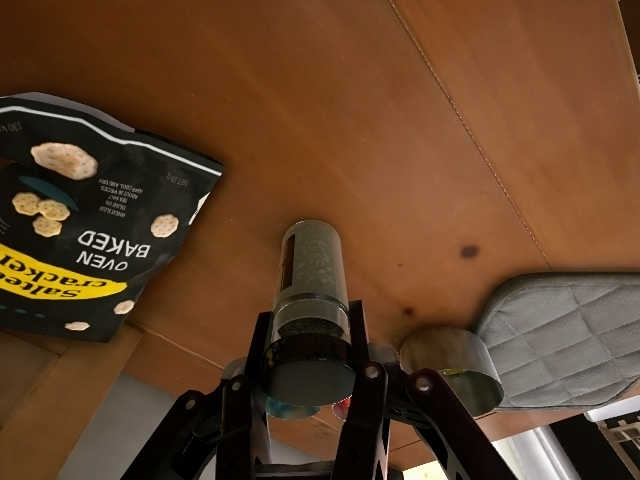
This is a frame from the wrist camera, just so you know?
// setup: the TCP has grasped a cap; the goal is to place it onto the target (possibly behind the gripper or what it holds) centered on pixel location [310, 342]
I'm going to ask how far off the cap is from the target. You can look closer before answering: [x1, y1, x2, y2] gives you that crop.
[230, 250, 400, 420]
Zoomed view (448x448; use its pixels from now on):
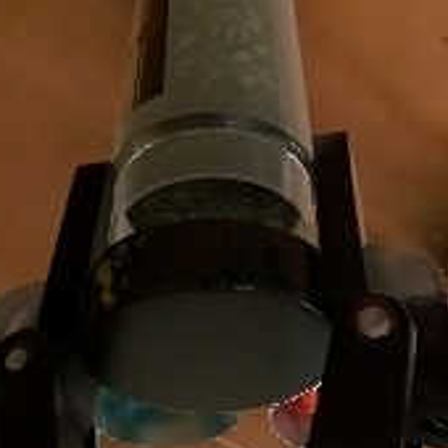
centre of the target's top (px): [212, 243]
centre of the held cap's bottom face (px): [212, 289]
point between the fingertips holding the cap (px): [220, 173]
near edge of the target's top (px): [213, 172]
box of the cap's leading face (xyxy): [86, 216, 335, 348]
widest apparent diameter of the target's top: 206 px
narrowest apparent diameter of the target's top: 130 px
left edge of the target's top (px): [108, 242]
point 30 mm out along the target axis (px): [210, 399]
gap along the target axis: 11.8 mm
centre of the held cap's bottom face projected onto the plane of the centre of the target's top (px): [212, 234]
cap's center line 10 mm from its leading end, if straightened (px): [211, 341]
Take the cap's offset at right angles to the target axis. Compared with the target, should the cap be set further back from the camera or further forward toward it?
Further back
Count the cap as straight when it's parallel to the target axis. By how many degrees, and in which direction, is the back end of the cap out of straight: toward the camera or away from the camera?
4°, away from the camera
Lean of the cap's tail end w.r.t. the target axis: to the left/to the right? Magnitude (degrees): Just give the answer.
0°
